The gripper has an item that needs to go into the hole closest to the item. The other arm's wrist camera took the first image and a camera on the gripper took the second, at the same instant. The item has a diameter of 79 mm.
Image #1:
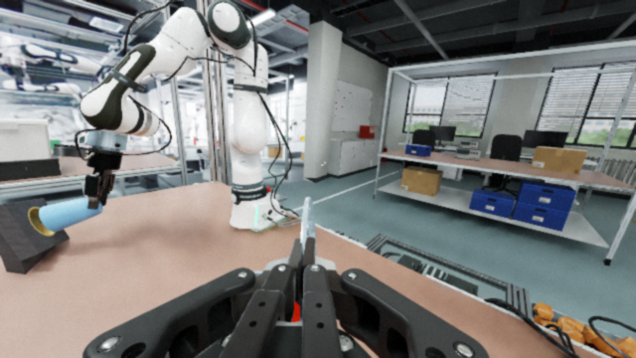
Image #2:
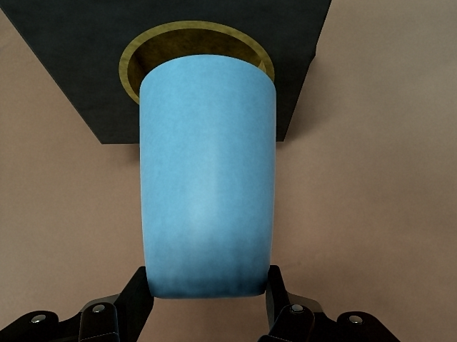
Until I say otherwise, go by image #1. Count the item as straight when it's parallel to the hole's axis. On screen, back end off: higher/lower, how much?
Lower, 3.8°

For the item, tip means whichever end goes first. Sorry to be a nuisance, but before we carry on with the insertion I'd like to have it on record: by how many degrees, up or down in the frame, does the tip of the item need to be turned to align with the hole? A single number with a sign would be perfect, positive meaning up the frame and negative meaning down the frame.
-3.8°

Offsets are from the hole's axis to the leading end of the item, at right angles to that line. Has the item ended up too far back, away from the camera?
Yes
